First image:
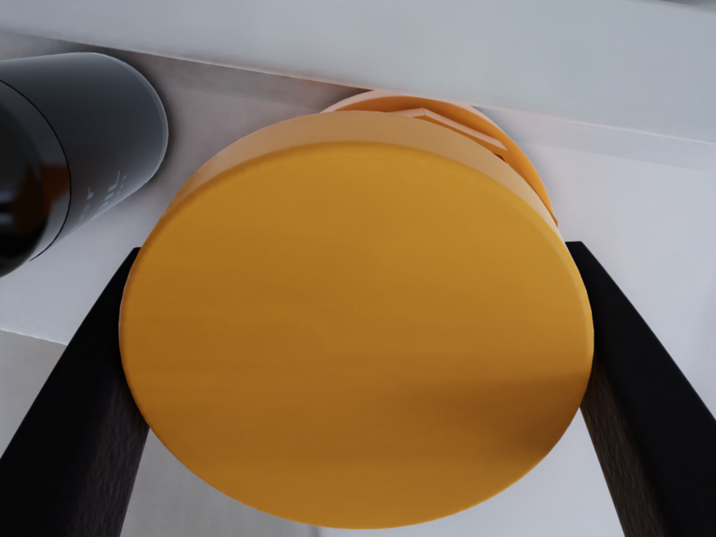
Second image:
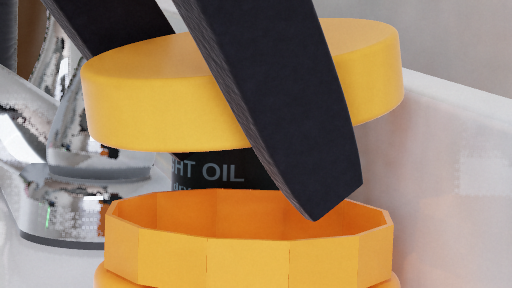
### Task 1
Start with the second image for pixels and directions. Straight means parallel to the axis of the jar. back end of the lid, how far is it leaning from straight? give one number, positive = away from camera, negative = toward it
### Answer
-5°
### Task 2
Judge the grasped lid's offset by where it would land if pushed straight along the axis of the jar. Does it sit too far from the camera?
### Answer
Yes.
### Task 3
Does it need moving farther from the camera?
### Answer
No.
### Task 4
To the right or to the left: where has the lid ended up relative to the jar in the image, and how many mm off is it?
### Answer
To the left, 1.6 mm
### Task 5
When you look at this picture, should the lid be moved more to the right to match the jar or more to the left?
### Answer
right
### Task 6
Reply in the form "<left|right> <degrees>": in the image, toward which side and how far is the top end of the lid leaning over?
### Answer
left 9
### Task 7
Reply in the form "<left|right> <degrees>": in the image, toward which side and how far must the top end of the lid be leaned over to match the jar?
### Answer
right 9
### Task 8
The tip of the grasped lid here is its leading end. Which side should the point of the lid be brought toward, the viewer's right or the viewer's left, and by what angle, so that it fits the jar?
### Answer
The viewer's left, 9°
